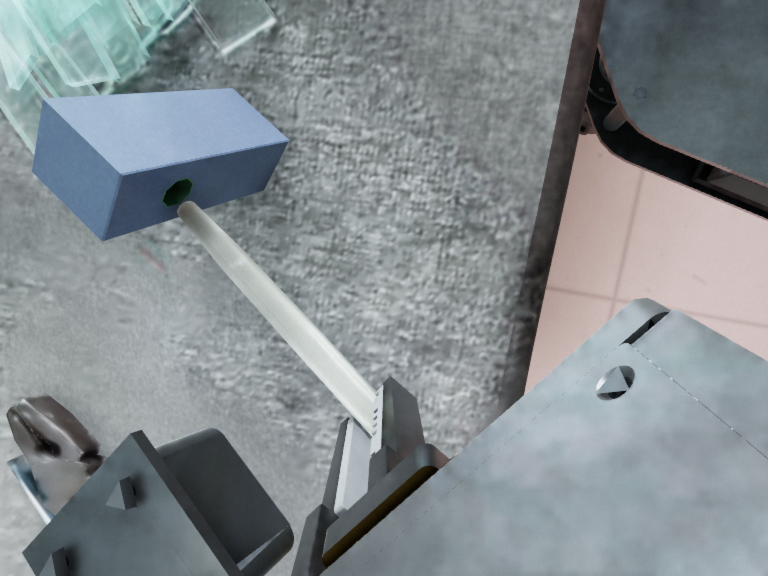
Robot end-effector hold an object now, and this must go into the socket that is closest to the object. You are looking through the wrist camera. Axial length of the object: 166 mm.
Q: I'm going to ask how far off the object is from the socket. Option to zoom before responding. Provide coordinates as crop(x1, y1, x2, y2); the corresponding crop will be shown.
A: crop(130, 160, 240, 270)
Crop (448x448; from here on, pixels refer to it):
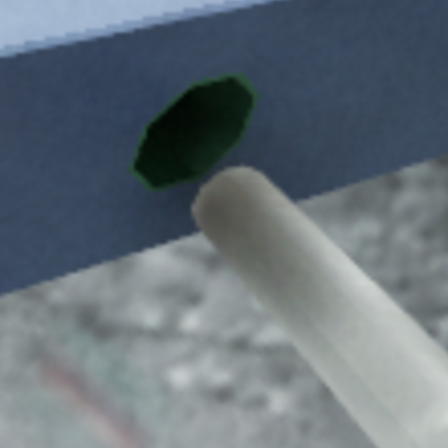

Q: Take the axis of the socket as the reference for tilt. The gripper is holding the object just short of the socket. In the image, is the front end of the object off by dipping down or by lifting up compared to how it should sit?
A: up

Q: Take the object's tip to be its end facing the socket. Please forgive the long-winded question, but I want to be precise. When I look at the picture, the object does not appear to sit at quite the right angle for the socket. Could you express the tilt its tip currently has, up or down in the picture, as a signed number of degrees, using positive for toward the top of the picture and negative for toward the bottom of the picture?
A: +3°

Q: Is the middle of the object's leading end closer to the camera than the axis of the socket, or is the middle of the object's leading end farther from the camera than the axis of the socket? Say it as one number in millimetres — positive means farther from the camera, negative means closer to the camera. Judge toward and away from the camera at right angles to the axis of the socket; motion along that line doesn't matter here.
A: +8.2

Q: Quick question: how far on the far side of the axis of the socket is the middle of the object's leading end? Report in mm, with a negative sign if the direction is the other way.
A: +8.2

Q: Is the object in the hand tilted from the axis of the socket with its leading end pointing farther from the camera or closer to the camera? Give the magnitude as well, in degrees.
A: farther, 2 degrees

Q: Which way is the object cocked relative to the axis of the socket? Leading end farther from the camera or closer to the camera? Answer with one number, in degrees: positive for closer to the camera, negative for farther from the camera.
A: -2
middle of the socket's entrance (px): [195, 132]
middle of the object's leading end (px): [222, 191]
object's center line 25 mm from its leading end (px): [411, 397]
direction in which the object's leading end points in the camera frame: [-0.69, -0.71, 0.14]
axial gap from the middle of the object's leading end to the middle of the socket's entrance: 1.1 mm
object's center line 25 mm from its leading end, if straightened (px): [426, 388]
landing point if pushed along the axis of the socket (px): [213, 183]
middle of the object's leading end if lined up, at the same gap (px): [204, 141]
